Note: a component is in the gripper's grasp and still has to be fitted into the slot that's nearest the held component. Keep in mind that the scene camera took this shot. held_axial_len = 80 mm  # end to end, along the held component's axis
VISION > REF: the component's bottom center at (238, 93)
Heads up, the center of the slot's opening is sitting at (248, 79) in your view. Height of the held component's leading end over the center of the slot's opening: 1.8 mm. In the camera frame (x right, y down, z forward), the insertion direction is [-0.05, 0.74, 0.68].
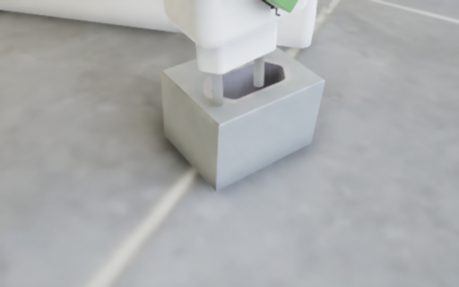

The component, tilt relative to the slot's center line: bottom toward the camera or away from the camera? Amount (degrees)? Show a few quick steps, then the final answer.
Bottom at (238, 93)
30 mm back along its center line: (237, 20)
If it were straight, that would be at (244, 18)
The difference has a component of 2.6 px toward the camera
At about 1.49 px/mm, that's 2.6 / 1.49 = 1.7 mm
Its top leans asin(1.7 / 30) = 3° that way, so its bottom points away from the camera
Answer: away, 3°

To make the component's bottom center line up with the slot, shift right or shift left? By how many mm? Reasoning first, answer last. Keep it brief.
Bottom at (238, 93), slot at (248, 79)
Gap along the axis ≈ 1.8 mm
Pushed straight in, it lands at (238, 97)
Its miss has a component of 8.4 px left
Scale that way ≈ 2.64 px/mm
Offset = 8.4 / 2.64 = 3.2 mm
Answer: right, 3.2 mm

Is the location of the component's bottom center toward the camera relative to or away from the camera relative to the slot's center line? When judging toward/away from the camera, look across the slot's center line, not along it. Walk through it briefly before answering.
Bottom at (238, 93), slot at (248, 79)
Gap along the axis ≈ 1.8 mm
Pushed straight in, it lands at (238, 97)
Its miss has a component of 18.9 px toward the camera
Scale that way ≈ 1.55 px/mm
Offset = 18.9 / 1.55 = 12.2 mm
Answer: toward

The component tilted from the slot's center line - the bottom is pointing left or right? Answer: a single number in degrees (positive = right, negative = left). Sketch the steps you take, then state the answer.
Bottom at (238, 93)
30 mm back along its center line: (237, 20)
If it were straight, that would be at (244, 18)
The difference has a component of 7.1 px left
At about 3.11 px/mm, that's 7.1 / 3.11 = 2.3 mm
Its top leans asin(2.3 / 30) = 4° that way, so its bottom points right
Answer: +4
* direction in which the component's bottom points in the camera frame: [0.03, 0.70, 0.71]
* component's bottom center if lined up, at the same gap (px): (248, 75)
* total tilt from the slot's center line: 6°
